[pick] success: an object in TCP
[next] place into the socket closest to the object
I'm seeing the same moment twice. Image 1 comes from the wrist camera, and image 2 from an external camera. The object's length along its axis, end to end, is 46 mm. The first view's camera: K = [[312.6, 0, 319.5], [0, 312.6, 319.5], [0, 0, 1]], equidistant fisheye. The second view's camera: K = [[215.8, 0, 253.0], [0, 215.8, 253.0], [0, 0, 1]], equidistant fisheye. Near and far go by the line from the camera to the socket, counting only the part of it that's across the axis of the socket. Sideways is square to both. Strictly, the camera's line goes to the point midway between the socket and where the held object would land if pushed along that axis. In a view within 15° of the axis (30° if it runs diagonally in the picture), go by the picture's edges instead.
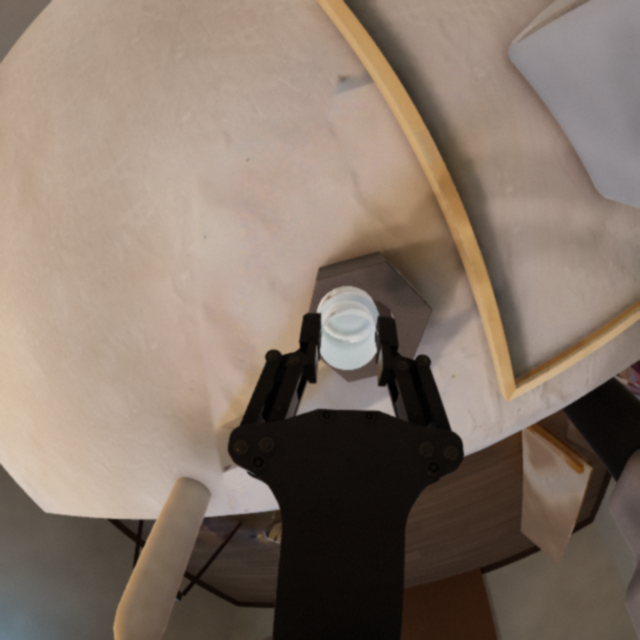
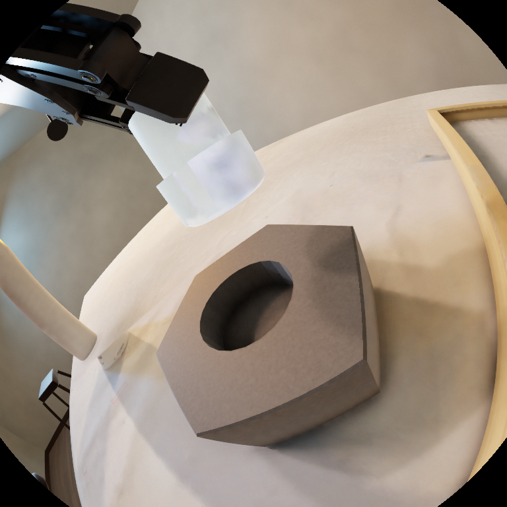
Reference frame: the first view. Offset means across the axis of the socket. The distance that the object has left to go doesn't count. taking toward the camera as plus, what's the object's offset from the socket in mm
+23.6 mm
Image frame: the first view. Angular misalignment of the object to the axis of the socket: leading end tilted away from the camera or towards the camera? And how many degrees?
3.1 degrees away
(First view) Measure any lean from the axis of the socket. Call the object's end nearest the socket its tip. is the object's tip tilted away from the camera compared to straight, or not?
yes
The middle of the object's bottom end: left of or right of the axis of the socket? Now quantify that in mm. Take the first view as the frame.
12.3 mm left
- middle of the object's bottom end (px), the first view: [346, 314]
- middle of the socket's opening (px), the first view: [366, 326]
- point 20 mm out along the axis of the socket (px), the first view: [368, 338]
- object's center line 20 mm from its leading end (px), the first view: [347, 326]
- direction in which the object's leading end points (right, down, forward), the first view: [0.06, -0.33, 0.94]
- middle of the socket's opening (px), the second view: [241, 301]
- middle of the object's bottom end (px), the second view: [225, 199]
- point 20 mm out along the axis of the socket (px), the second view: [207, 266]
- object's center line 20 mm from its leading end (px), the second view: [196, 158]
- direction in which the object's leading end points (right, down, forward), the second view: [0.51, 0.73, 0.47]
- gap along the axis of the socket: 29.7 mm
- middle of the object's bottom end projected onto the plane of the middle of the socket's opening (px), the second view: [264, 252]
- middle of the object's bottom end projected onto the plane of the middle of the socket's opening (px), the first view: [345, 299]
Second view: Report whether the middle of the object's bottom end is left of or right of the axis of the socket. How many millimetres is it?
20.4 mm right
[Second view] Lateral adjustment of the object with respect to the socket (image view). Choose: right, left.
Left
